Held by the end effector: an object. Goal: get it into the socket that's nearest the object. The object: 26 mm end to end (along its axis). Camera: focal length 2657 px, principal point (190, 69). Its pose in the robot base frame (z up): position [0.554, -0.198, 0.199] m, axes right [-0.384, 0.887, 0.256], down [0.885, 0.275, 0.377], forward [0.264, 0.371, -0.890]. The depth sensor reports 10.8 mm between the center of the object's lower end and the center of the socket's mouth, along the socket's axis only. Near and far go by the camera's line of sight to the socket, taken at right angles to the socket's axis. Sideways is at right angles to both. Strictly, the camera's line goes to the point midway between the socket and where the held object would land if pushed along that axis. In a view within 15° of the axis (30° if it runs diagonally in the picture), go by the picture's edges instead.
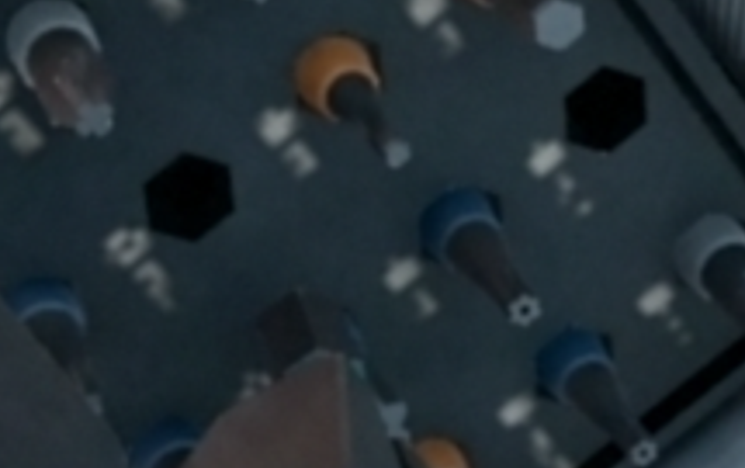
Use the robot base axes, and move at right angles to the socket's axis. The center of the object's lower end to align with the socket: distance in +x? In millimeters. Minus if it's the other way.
-3.7

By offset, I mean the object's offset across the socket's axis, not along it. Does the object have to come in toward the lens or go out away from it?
in

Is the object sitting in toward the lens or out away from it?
out

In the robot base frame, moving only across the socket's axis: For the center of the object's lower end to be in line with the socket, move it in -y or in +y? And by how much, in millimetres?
7.8 mm -y

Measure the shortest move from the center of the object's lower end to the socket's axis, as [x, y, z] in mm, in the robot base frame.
[-3.7, -7.8, 0.0]

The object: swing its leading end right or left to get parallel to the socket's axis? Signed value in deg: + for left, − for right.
7

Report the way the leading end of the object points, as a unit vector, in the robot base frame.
[-0.08, 0.08, -0.99]
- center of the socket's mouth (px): (189, 197)
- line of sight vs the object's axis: 33°
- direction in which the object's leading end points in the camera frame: [-0.15, -0.42, 0.89]
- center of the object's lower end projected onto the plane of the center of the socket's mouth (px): (259, 262)
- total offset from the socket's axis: 8.7 mm
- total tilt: 7°
